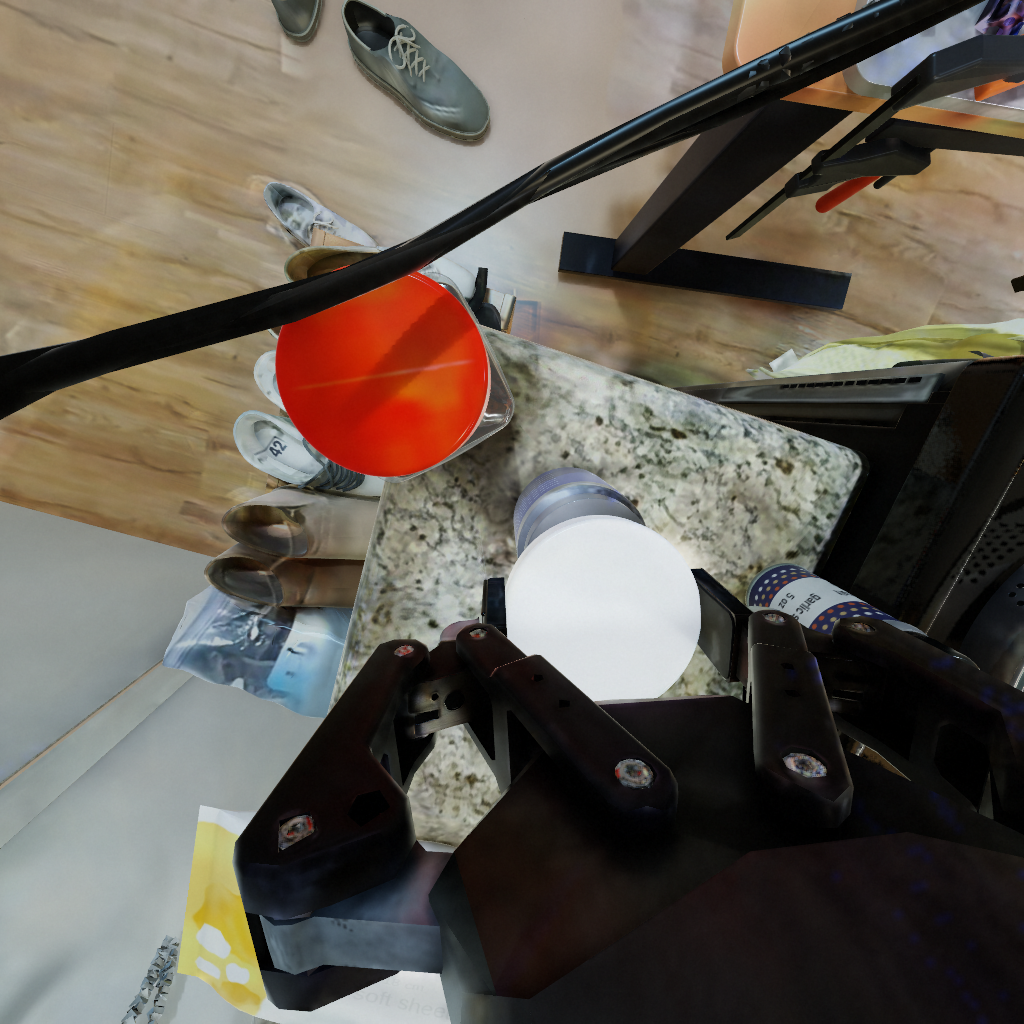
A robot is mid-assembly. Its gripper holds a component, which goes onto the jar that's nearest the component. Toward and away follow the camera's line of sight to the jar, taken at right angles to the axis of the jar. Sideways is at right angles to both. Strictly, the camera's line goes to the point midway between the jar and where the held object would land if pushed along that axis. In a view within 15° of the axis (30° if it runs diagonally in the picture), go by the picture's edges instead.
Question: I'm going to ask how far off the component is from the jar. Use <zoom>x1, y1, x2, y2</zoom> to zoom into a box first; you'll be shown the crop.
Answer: <zoom>440, 410, 760, 730</zoom>
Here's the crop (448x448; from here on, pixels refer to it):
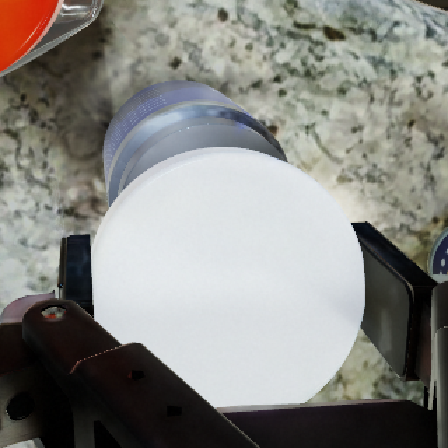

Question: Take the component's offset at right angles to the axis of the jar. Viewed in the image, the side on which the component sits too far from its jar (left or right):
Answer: Left

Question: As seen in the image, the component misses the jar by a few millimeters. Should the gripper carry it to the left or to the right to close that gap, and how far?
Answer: To the right, 6 mm

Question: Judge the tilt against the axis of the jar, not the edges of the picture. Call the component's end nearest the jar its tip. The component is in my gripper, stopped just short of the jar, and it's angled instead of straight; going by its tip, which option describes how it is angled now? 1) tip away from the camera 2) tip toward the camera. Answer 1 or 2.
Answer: 1

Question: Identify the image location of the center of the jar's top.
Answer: (208, 211)

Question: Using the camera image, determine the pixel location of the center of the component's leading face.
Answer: (219, 278)

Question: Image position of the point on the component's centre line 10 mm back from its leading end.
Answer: (227, 289)

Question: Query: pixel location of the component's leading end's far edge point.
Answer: (281, 392)

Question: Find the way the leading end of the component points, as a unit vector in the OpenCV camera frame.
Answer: [-0.01, -0.05, 1.00]

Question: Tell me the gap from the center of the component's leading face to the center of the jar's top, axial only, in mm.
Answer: 47 mm

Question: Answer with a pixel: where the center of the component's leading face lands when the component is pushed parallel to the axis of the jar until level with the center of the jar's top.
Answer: (187, 213)

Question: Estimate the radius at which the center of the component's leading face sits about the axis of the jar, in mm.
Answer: 7 mm
